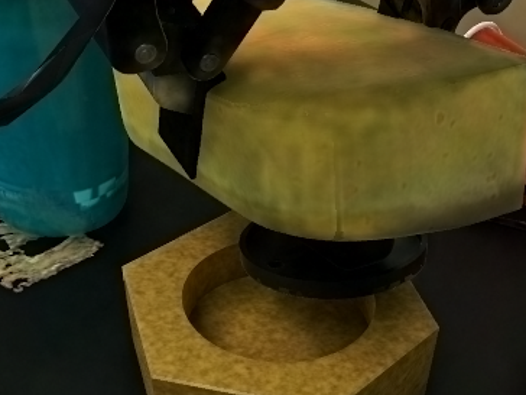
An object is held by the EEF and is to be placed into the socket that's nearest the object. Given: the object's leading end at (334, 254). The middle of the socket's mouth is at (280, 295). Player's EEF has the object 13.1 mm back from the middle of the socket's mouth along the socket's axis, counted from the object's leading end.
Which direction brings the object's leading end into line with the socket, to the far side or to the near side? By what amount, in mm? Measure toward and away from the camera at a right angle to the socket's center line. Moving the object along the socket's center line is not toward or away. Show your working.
Lower end at (334, 254), socket at (280, 295)
Gap along the axis ≈ 13.1 mm
Pushed straight in, it lands at (332, 282)
Its miss has a component of 17.5 px to the far side
Scale that way ≈ 1.67 px/mm
Offset = 17.5 / 1.67 = 10.5 mm
Final answer: near side, 10.5 mm

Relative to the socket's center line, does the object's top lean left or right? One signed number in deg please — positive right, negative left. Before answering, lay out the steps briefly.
Lower end at (334, 254)
50 mm back along its center line: (329, 118)
If it were straight, that would be at (345, 130)
The difference has a component of 16.0 px left
At about 3.02 px/mm, that's 16.0 / 3.02 = 5.3 mm
Its top leans asin(5.3 / 50) = 6° that way, so its lower end points right
Final answer: -6

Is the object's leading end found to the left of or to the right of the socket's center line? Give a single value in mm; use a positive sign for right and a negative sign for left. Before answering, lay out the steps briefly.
Lower end at (334, 254), socket at (280, 295)
Gap along the axis ≈ 13.1 mm
Pushed straight in, it lands at (332, 282)
Its miss has a component of 51.0 px right
Scale that way ≈ 2.65 px/mm
Offset = 51.0 / 2.65 = 19.2 mm
Final answer: 19.2

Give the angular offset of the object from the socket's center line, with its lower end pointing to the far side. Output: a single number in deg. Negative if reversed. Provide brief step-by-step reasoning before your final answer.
If it were straight, the object would be seen about 54° from end-on
It's seen about 64° from end-on
Its top leans 64 - 54 = 10° to the far side, so its lower end points to the near side
Final answer: -10

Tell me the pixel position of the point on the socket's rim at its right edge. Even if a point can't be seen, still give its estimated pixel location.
(375, 302)

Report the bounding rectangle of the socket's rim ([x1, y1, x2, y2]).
[181, 238, 374, 362]

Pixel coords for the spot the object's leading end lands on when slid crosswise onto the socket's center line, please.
(281, 267)
